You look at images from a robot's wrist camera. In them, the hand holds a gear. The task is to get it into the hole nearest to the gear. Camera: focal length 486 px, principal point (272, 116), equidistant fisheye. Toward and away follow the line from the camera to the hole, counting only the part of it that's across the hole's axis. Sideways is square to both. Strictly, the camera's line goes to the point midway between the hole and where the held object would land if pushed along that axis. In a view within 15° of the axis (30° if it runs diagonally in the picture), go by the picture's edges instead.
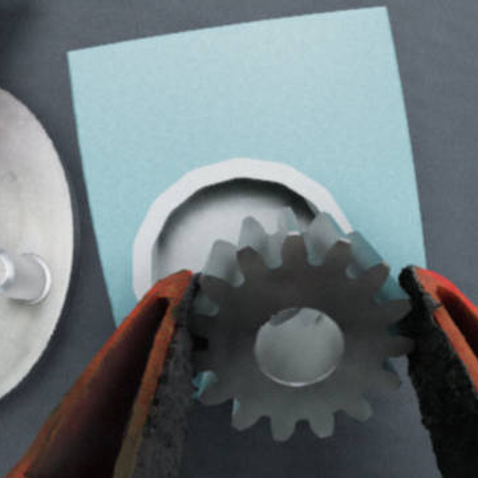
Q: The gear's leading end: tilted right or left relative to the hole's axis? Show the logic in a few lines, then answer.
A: Leading end at (290, 298)
20 mm back along its center line: (297, 335)
If it were straight, that would be at (308, 332)
The difference has a component of 11.6 px left
At about 5.44 px/mm, that's 11.6 / 5.44 = 2.1 mm
Its rear end leans asin(2.1 / 20) = 6° that way, so its leading end points right
Answer: right
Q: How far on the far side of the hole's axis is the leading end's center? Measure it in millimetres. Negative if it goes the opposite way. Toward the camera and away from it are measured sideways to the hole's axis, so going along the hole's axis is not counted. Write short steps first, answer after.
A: Leading end at (290, 298), hole at (246, 272)
Gap along the axis ≈ 8.3 mm
Pushed straight in, it lands at (285, 287)
Its miss has a component of 28.3 px away from the camera
Scale that way ≈ 3.96 px/mm
Offset = 28.3 / 3.96 = 7.1 mm
Answer: +7.1
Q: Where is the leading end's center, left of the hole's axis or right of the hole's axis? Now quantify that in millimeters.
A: right, 7.2 mm
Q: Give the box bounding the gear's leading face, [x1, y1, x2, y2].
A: [196, 207, 383, 379]
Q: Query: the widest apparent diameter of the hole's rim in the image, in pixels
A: 189 px
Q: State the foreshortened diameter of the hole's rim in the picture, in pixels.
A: 179 px
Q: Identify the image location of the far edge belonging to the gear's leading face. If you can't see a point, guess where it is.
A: (320, 374)
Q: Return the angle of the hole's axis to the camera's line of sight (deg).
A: 16°
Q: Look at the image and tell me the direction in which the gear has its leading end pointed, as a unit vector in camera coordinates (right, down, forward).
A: [-0.02, 0.01, 1.00]
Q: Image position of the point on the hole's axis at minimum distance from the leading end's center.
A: (249, 282)
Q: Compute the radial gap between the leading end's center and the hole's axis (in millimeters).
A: 10.2 mm
